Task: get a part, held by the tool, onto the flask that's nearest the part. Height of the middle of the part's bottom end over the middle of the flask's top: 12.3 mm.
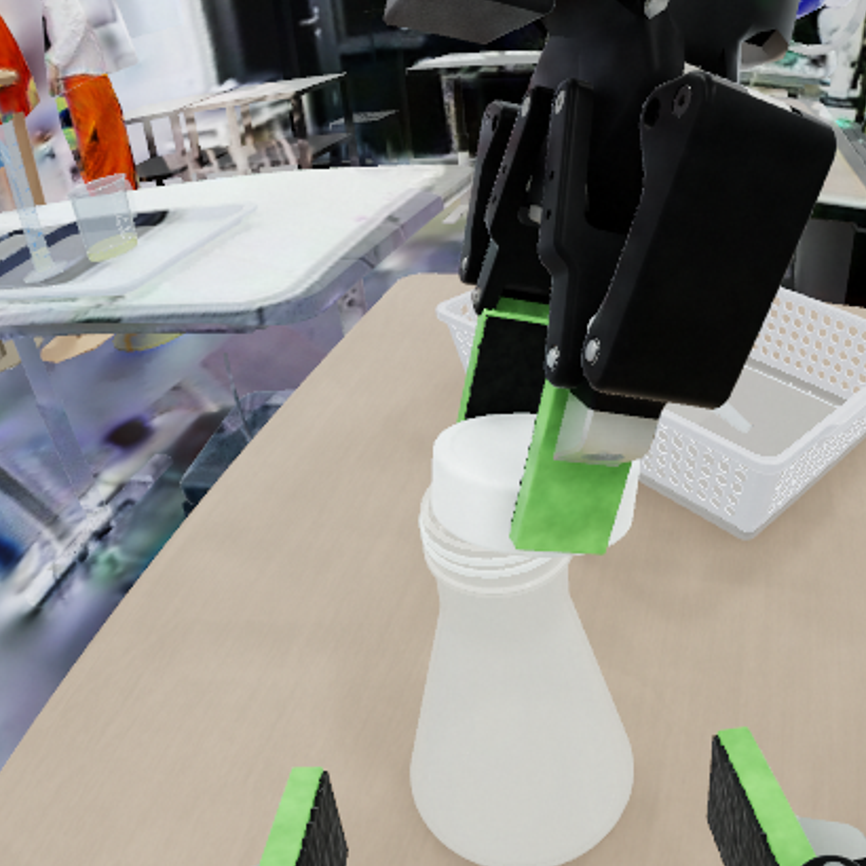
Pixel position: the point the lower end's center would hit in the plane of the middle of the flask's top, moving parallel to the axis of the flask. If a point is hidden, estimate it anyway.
(534, 543)
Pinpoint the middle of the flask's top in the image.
(495, 499)
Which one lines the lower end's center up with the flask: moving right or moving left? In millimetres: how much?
10.2 mm left
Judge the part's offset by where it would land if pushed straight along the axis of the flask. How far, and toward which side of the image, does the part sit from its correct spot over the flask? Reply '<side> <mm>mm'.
right 10.2mm
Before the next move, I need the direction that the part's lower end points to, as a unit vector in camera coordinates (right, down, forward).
[-0.06, 0.88, 0.47]
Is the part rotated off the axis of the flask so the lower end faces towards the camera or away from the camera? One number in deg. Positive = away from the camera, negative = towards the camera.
-13
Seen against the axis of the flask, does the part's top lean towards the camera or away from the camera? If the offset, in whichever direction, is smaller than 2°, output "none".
away
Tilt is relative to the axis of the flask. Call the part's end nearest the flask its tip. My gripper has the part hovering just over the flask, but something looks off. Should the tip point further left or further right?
Further right.
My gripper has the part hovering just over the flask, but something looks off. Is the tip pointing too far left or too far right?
Too far left.
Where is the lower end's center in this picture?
(532, 509)
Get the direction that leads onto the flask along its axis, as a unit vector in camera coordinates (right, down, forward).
[0.06, 0.75, 0.65]
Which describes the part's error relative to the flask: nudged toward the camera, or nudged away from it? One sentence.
It's nudged toward the camera.
